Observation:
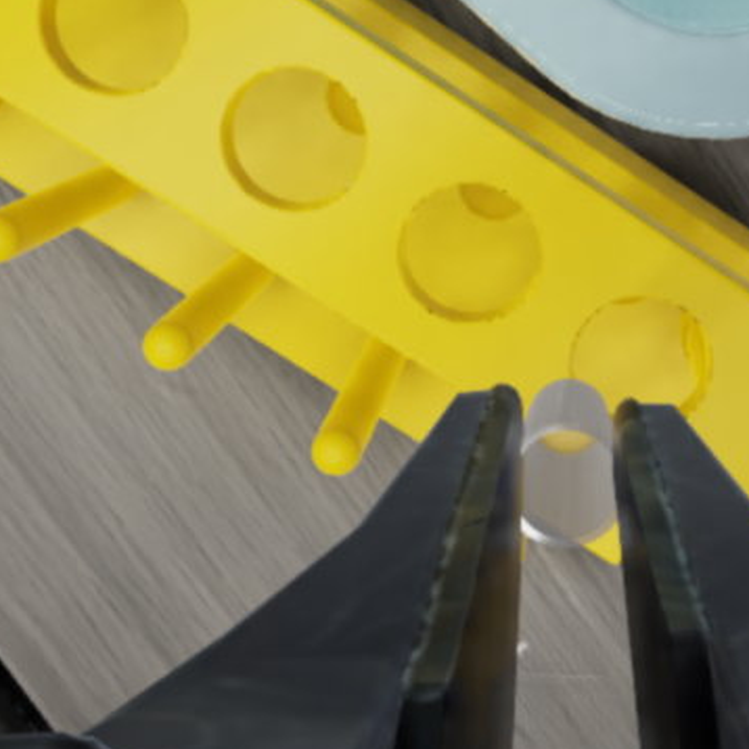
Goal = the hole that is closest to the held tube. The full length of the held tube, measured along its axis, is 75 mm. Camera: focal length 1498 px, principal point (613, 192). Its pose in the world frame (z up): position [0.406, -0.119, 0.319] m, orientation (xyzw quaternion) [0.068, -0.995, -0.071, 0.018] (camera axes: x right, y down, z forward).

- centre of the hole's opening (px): (641, 365)
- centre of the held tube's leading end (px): (568, 415)
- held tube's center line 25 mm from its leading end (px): (567, 432)
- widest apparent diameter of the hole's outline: 139 px
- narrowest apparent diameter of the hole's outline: 134 px
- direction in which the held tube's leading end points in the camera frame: [-0.03, 0.06, 1.00]
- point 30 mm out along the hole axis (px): (651, 422)
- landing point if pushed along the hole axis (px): (568, 386)
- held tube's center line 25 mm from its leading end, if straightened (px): (568, 472)
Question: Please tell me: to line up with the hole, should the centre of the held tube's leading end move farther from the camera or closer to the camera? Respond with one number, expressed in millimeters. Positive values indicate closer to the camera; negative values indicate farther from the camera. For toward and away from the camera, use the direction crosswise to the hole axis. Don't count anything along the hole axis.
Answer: 2.5
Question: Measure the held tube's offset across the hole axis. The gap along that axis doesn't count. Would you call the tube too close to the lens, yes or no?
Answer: No
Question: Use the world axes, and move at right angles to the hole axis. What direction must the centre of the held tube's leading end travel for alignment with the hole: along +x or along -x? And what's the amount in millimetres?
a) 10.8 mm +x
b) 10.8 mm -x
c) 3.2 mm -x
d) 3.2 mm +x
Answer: b
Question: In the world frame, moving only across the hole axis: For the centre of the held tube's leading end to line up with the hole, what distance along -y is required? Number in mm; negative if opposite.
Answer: 4.9
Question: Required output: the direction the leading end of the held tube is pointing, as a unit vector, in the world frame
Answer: [-0.03, 0.20, -0.98]
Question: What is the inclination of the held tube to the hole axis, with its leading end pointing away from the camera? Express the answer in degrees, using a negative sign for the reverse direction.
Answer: 12
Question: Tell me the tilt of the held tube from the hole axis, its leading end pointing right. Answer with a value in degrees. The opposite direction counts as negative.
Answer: -1
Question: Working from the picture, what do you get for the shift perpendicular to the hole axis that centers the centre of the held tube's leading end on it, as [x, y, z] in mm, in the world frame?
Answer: [-10.8, -4.9, 0.0]
